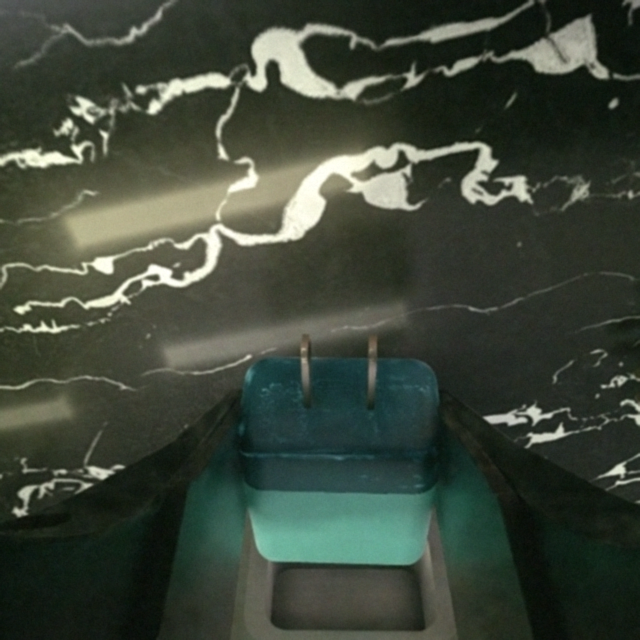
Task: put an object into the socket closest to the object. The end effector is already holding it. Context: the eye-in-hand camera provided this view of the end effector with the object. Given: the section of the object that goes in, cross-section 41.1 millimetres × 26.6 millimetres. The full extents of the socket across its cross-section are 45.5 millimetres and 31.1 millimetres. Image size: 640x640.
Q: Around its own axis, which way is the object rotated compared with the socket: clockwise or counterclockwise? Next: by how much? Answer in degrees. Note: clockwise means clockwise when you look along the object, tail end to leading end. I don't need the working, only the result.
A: 2° clockwise

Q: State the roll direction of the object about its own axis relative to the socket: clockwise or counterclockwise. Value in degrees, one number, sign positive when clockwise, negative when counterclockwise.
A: 2

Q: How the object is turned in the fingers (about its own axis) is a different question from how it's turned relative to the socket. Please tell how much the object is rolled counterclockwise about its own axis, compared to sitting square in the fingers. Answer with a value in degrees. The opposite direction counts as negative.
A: -2

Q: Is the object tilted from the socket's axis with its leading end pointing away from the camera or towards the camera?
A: away

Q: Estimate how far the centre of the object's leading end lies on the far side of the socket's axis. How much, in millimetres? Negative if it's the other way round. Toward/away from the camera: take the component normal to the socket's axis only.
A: -0.3

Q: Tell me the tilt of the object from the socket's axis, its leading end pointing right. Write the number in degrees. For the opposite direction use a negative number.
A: 2

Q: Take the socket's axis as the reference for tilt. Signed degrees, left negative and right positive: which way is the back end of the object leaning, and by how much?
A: -2°

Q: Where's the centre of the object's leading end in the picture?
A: (340, 520)

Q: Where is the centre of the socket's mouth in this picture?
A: (350, 574)

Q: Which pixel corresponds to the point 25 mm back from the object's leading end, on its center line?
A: (340, 459)

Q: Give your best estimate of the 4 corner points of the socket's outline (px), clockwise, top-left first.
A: (270, 524), (426, 525), (441, 631), (263, 630)

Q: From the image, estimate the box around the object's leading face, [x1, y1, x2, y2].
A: [257, 477, 422, 568]

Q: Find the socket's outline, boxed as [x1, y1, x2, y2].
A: [263, 524, 441, 631]

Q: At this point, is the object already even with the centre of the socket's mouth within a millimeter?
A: no

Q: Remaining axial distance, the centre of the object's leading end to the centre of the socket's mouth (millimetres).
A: 25.1 mm

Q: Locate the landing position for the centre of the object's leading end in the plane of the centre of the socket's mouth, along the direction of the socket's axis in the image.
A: (338, 574)
